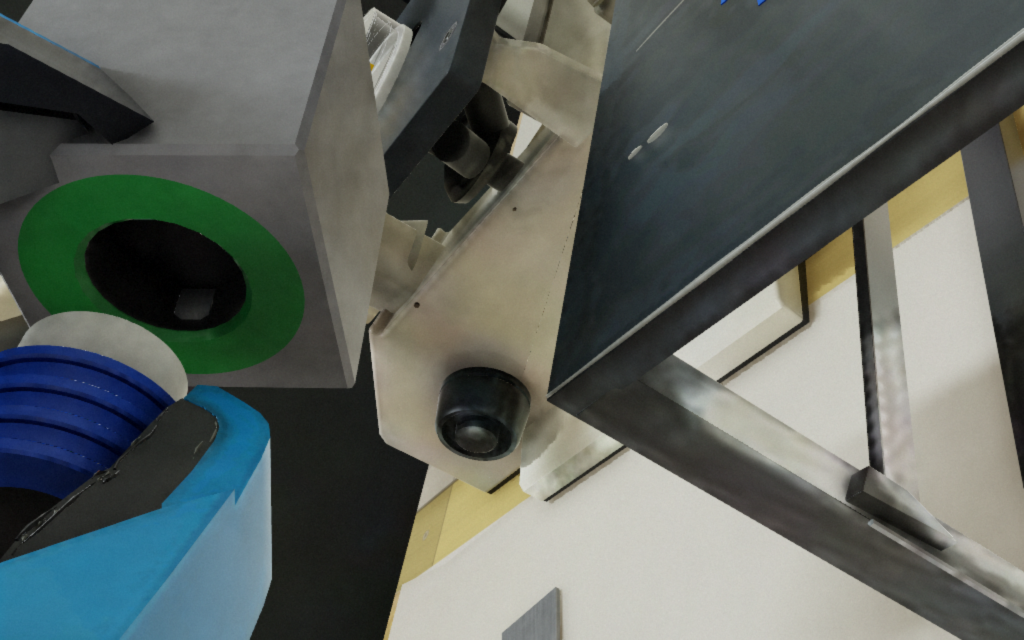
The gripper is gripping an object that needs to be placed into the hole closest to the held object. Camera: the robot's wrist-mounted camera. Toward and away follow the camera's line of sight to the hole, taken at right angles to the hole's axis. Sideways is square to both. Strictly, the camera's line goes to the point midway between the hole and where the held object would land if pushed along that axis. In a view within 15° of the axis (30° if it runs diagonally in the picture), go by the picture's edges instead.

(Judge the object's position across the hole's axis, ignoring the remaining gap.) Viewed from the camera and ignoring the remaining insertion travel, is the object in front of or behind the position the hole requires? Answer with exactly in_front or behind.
behind
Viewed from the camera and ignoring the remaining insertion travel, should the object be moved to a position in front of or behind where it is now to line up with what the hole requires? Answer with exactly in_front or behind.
in_front
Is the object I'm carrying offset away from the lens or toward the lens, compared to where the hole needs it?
It's offset away from the lens.
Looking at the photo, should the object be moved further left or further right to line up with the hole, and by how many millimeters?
Further right, 5 mm
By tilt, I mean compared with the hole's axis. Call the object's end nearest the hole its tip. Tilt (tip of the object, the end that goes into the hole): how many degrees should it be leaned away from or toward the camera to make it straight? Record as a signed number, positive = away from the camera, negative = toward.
-5°
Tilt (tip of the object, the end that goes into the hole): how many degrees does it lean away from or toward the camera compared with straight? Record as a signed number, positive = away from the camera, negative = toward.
5°
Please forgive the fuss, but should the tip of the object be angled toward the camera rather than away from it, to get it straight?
Yes
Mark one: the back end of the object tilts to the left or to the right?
left
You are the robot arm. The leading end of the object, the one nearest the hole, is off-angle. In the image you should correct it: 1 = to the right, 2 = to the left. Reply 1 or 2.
2
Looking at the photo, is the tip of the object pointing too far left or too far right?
It's pointing too far right.
